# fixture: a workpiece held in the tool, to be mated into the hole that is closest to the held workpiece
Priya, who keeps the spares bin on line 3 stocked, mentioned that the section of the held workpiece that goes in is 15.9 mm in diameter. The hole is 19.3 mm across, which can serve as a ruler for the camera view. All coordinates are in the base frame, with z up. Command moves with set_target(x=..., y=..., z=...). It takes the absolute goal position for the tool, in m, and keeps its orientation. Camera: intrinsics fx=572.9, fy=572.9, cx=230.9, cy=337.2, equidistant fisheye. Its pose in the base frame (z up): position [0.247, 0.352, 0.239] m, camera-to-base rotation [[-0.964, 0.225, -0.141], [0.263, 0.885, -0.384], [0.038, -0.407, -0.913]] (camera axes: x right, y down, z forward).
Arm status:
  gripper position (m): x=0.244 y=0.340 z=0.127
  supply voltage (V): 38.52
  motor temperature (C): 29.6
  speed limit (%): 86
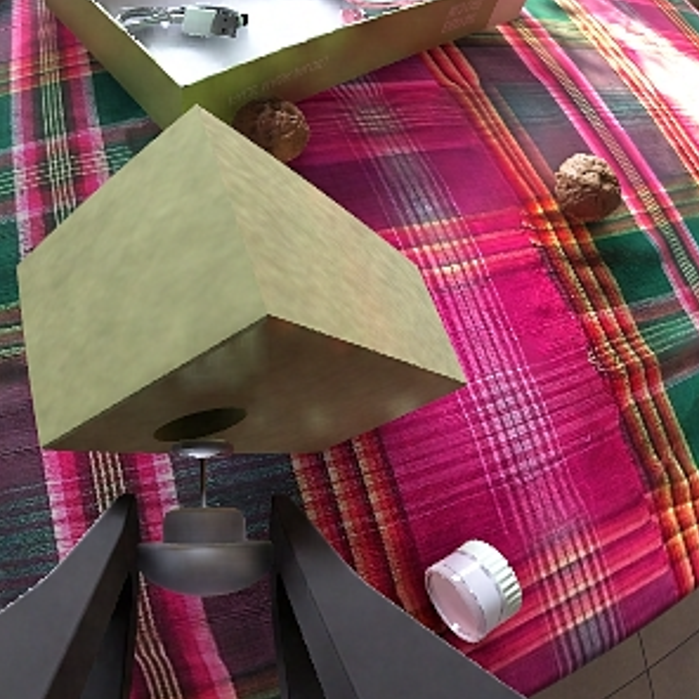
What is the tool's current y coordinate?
0.340 m
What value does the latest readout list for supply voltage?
38.52 V
